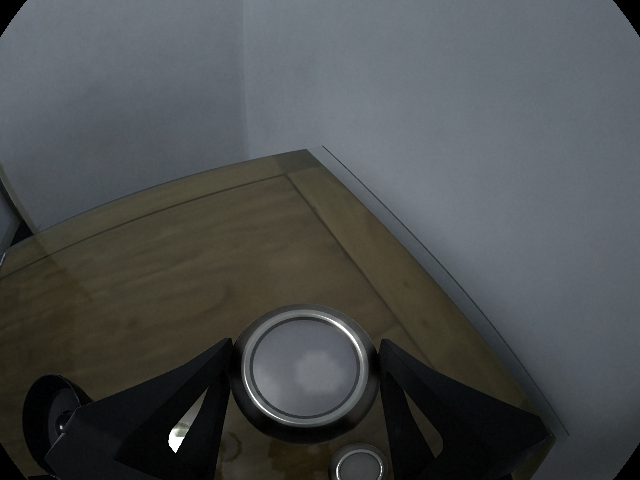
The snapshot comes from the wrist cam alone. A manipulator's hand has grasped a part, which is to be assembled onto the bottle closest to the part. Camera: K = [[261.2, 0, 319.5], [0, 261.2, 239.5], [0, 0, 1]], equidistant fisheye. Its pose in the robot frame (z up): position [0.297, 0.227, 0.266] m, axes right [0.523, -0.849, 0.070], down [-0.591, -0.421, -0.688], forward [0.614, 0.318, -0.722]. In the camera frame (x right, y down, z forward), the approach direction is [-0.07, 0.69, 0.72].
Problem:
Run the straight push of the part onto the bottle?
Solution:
No. Move the part 4.3 mm to the left and 3.7 mm away from the viewer. Then guide it straight on.
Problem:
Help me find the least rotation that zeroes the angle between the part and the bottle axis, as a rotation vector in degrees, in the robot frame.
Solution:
[1, 0, 0]
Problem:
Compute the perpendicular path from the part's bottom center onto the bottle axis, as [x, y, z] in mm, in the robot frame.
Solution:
[0.8, 5.6, 0.0]
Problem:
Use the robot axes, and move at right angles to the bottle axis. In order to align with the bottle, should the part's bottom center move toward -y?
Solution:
No
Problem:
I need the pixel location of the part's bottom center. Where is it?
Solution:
(304, 372)
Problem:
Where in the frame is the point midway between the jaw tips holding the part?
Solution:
(305, 351)
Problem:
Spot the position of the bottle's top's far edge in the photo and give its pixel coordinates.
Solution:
(296, 306)
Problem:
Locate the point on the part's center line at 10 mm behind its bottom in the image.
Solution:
(304, 366)
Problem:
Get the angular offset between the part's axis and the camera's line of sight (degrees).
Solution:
15 degrees
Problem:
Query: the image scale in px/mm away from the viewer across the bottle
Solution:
2.1
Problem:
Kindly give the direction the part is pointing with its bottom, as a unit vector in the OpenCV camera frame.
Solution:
[-0.05, 0.69, 0.72]
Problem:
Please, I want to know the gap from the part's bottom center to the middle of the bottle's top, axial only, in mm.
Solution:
1.0 mm
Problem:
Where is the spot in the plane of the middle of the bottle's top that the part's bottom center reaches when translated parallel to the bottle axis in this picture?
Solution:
(304, 373)
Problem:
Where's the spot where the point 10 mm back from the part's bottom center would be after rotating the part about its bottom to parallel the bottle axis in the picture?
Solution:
(305, 366)
